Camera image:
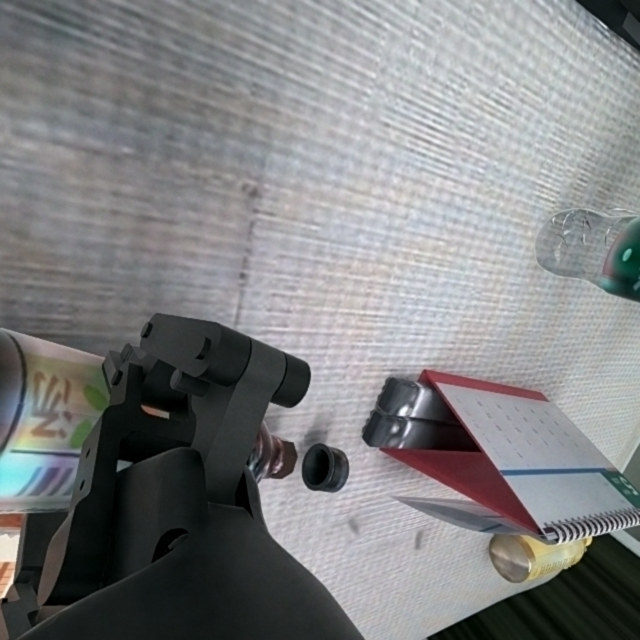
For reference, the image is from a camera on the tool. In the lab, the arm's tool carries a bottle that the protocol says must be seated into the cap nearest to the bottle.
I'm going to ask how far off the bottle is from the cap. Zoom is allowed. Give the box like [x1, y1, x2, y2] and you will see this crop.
[220, 400, 350, 530]
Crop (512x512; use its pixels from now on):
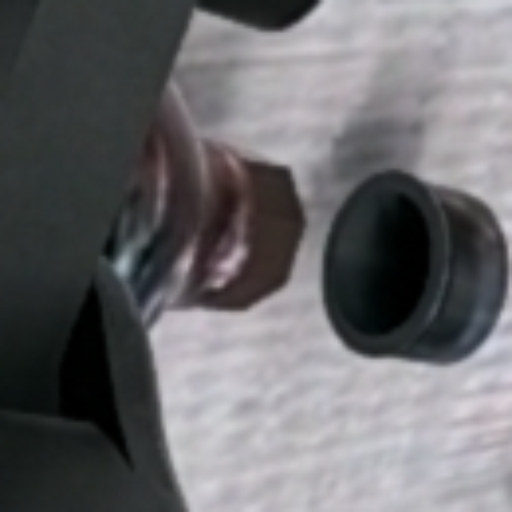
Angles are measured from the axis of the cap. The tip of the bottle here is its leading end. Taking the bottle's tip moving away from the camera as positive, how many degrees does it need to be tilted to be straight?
-9°
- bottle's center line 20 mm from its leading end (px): (160, 217)
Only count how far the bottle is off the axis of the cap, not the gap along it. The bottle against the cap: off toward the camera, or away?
away
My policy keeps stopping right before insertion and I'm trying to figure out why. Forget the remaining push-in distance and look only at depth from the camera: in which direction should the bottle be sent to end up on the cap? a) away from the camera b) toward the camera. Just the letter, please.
b
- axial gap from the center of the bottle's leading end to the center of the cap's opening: 29 mm
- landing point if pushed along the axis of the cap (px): (374, 257)
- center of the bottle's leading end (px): (247, 229)
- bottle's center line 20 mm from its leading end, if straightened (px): (149, 207)
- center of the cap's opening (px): (381, 261)
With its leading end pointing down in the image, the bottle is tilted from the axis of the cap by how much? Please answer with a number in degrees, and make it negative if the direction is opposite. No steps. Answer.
-3
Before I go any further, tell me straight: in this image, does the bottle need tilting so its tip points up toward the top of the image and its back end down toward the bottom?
No
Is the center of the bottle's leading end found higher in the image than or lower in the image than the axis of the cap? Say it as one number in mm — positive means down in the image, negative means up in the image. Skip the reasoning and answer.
0
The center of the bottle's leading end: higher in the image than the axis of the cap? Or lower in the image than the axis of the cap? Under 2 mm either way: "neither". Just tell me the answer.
neither
